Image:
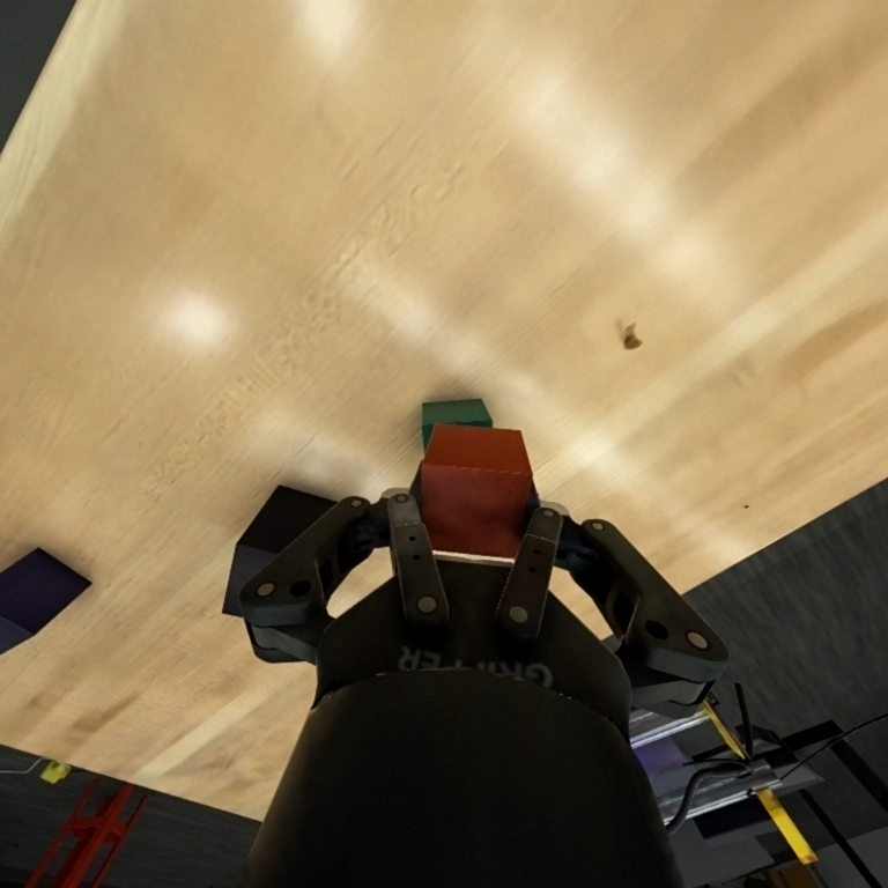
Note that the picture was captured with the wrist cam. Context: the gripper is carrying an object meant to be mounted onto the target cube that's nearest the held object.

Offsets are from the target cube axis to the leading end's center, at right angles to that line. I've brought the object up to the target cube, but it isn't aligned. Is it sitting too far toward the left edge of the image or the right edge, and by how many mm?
The right edge, 7.8 mm
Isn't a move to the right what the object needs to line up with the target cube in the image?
No
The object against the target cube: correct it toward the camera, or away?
toward the camera
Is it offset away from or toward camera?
Away
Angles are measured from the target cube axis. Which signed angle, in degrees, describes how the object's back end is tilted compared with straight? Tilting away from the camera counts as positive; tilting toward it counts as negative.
-2°
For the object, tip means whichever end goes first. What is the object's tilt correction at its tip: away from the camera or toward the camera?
The tip needs 2° toward the camera.
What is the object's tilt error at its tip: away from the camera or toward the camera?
The tip is off by 2° away from the camera.
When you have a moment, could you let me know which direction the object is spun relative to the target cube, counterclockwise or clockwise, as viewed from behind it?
Clockwise
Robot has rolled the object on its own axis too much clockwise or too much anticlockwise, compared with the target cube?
clockwise
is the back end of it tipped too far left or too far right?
left
